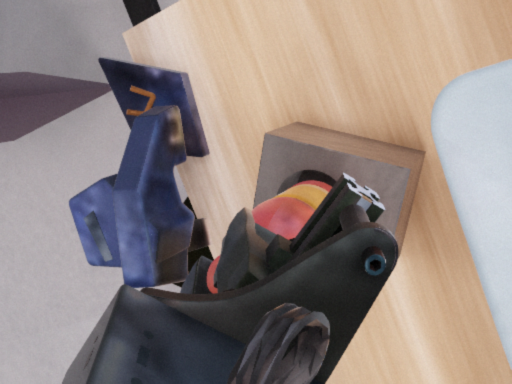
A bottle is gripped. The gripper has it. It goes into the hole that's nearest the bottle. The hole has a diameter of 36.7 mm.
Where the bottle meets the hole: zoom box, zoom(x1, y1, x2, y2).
zoom(230, 130, 390, 290)
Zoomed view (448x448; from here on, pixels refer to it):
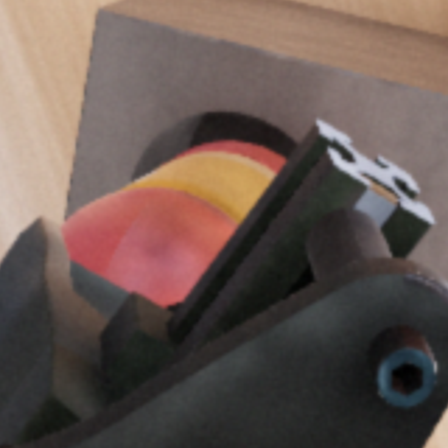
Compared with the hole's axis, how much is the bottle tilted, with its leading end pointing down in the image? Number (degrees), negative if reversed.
+5
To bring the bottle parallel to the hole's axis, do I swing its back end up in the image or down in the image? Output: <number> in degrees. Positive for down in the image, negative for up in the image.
+5
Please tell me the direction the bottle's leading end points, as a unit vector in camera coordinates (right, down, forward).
[0.31, -0.15, 0.94]
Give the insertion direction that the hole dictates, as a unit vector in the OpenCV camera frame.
[0.41, -0.23, 0.88]
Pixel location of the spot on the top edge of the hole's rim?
(230, 111)
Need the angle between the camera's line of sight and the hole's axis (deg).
24°
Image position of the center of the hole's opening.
(227, 217)
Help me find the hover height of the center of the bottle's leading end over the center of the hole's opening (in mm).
3.4 mm
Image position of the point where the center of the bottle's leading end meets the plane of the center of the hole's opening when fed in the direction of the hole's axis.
(240, 231)
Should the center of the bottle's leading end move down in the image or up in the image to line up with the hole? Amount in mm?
up, 2.2 mm
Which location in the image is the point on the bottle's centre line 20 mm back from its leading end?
(205, 261)
